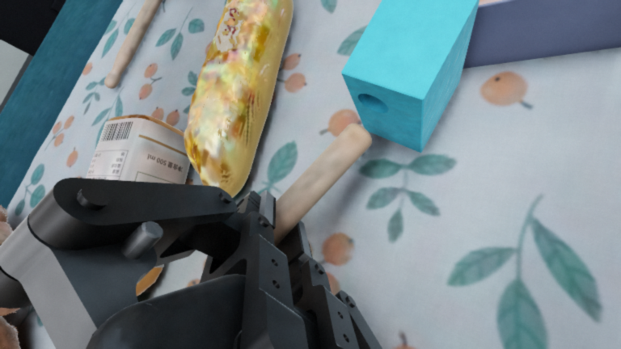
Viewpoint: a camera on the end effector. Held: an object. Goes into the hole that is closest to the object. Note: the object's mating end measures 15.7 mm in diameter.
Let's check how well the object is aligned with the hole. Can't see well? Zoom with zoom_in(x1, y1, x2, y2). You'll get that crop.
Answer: zoom_in(230, 20, 430, 220)
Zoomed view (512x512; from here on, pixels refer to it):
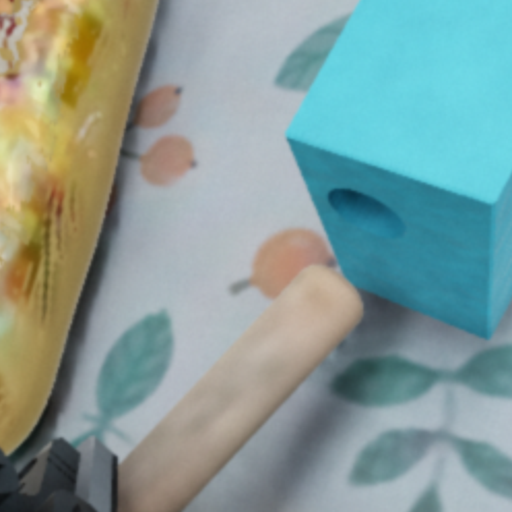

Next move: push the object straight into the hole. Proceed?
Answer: No. Swing the object's tail end 14 deg right, pivoting on its leading end. Shift the object 2.8 mm left and 4.8 mm to the near side. Then slide it straight in.
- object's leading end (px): [345, 281]
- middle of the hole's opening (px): [366, 214]
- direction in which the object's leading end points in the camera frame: [0.69, -0.73, 0.05]
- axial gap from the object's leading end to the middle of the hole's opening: 12.7 mm
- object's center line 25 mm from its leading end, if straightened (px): [286, 387]
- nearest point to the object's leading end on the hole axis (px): [336, 268]
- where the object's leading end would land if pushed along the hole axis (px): [374, 228]
